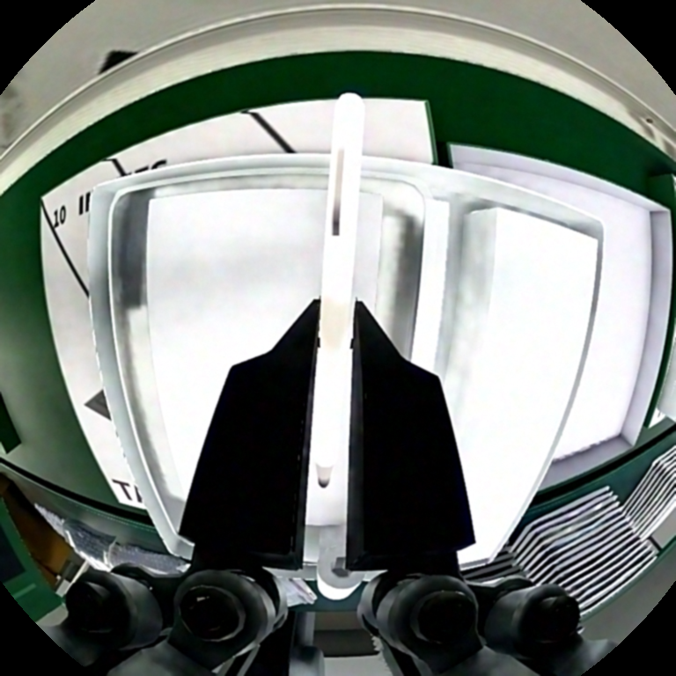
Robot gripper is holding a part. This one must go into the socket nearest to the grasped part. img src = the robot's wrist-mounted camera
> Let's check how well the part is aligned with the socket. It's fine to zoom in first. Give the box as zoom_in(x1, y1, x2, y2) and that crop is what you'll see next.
zoom_in(250, 400, 460, 610)
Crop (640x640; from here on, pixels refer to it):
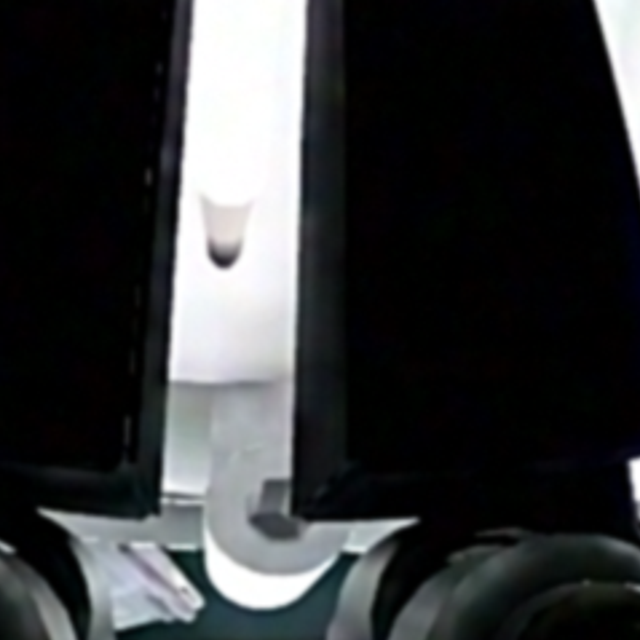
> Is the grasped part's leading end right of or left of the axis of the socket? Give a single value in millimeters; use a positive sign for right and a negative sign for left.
-11
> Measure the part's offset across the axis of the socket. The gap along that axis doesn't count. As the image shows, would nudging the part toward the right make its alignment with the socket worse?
No
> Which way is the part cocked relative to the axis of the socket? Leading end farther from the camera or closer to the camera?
closer
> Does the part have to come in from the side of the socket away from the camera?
Yes
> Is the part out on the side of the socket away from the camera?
Yes
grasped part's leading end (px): (223, 261)
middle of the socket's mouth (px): (280, 509)
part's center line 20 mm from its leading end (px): (231, 137)
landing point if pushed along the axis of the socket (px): (221, 338)
